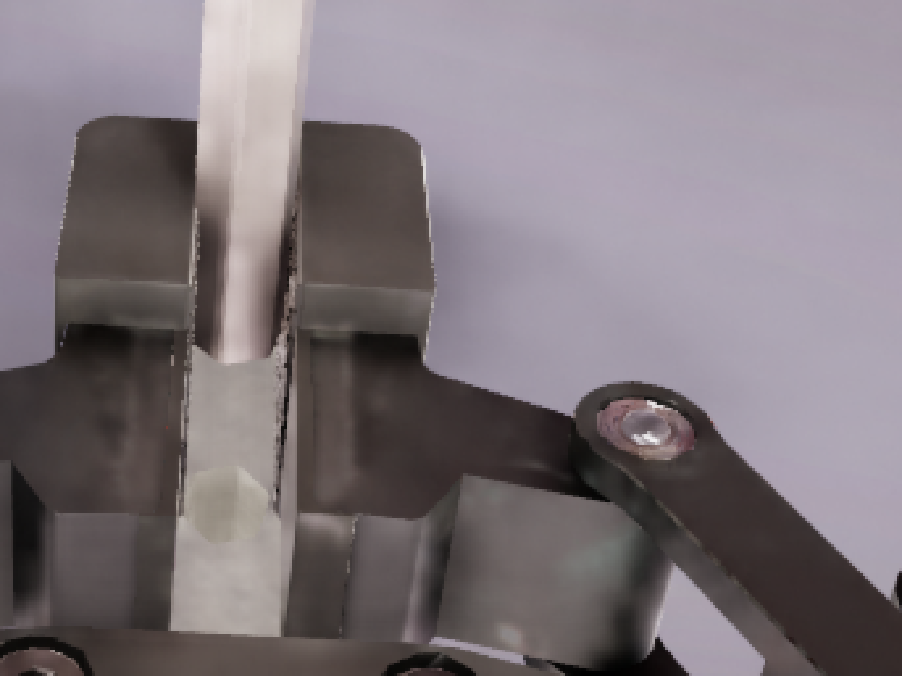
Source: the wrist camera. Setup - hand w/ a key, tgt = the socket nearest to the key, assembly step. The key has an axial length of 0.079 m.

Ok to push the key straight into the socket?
No. Swing the key's tail end 15.9° towards the camera, pivoting on its leading end. Move the key 3.9 mm away from the camera. Then slide it straight in.
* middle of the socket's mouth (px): [225, 504]
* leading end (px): [234, 335]
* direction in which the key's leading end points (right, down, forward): [-0.06, 0.71, 0.70]
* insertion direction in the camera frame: [-0.05, 0.49, 0.87]
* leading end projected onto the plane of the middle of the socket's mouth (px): [217, 548]
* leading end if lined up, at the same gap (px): [243, 283]
